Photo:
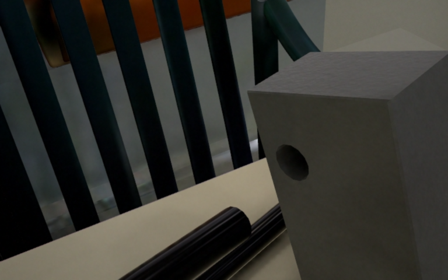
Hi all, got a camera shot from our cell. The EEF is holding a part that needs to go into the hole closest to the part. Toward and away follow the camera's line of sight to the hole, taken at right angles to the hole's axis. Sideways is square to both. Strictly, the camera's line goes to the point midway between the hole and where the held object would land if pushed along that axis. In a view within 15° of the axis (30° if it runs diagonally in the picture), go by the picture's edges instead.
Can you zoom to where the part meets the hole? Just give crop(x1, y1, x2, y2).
crop(110, 40, 350, 280)
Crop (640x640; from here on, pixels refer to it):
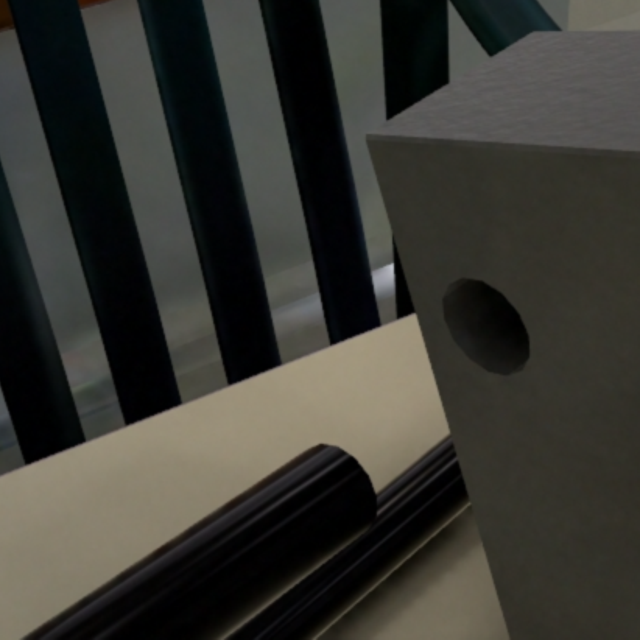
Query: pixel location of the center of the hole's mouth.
(485, 327)
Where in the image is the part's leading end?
(337, 489)
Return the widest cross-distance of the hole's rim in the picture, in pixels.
110
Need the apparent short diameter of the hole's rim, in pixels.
67
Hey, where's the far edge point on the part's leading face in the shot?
(311, 508)
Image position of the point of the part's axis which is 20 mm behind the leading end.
(221, 571)
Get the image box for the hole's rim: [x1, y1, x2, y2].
[443, 278, 529, 375]
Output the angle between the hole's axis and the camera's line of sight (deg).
52
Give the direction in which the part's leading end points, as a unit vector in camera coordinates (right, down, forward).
[0.63, -0.33, 0.70]
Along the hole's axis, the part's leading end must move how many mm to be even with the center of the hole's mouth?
27.9 mm
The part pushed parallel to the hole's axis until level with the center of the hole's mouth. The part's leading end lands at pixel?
(487, 368)
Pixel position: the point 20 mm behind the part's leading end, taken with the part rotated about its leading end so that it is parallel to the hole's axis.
(211, 590)
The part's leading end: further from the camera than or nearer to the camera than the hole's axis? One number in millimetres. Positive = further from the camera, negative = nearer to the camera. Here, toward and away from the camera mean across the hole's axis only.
4.9
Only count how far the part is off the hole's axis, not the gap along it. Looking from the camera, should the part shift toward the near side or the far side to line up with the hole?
Near side
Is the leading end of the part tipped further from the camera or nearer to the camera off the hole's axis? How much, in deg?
12° further
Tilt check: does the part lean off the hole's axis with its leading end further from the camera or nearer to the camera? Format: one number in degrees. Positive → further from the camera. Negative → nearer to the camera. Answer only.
12
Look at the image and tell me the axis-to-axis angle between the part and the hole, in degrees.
12
